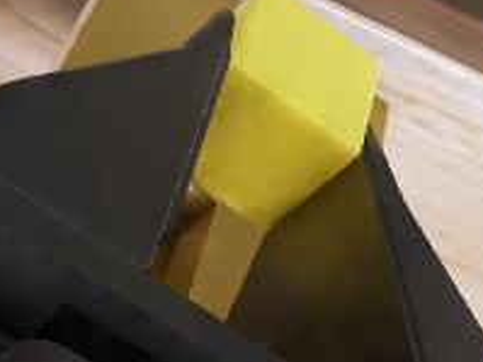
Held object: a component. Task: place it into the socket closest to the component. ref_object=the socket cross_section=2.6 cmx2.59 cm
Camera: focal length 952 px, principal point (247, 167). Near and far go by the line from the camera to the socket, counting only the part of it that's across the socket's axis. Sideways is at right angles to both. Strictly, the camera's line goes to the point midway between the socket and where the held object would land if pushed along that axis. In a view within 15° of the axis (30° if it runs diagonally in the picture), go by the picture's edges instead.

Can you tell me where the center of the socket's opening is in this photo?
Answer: (142, 216)
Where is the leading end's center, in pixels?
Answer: (225, 146)
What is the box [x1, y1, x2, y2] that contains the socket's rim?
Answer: [54, 130, 217, 308]
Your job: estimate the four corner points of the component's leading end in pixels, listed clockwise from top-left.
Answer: (186, 64), (295, 142), (267, 235), (143, 152)
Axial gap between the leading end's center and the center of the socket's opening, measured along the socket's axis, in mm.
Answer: 22.3 mm
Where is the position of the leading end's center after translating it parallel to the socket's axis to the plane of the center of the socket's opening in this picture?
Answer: (158, 212)
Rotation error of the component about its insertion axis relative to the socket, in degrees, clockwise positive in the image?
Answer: +3
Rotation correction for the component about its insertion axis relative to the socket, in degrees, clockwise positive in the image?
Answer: -3
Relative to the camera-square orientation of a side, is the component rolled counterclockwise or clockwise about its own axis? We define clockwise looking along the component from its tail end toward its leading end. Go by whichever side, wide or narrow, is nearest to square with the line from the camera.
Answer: counterclockwise
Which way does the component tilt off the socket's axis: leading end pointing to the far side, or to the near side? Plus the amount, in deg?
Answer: near side, 1 deg
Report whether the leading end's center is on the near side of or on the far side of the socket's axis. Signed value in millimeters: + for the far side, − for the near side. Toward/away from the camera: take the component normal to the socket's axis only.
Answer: 3.5
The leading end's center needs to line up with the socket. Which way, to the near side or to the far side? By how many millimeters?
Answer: near side, 3.5 mm
